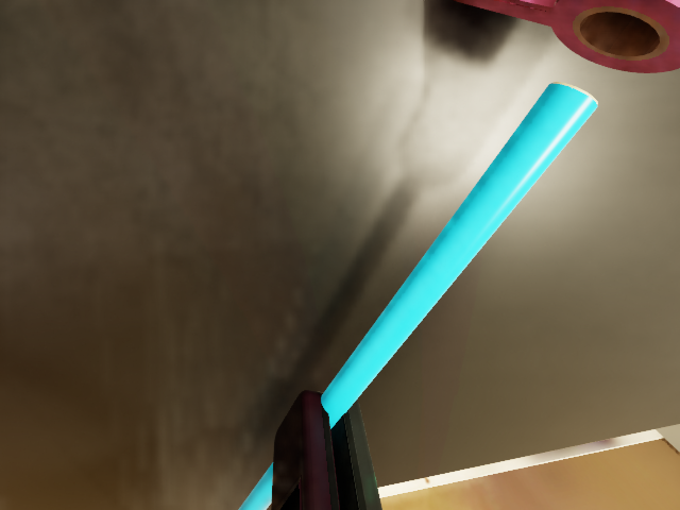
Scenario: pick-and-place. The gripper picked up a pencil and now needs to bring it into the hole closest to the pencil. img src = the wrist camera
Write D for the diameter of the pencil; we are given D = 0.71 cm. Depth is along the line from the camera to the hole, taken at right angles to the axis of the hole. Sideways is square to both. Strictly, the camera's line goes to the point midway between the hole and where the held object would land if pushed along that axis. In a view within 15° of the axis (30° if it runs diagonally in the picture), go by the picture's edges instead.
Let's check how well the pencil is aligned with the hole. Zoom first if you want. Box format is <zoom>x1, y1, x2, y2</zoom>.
<zoom>340, 0, 680, 340</zoom>
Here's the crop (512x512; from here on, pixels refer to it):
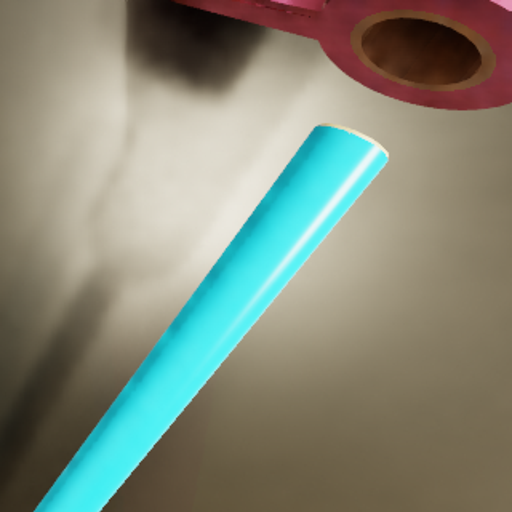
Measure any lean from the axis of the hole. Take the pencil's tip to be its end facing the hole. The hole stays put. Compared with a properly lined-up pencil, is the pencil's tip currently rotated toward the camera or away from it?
The tip is rotated 4° toward the camera.
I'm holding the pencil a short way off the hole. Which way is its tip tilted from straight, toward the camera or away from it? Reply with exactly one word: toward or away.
toward
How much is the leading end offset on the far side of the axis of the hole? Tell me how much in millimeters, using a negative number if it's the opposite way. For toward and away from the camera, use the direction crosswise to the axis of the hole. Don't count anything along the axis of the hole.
-2
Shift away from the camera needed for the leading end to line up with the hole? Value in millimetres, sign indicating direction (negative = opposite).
2
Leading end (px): [352, 140]
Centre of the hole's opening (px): [417, 53]
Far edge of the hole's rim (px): [399, 78]
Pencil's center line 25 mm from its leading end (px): [186, 354]
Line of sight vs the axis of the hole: 65°
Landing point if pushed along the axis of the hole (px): [425, 42]
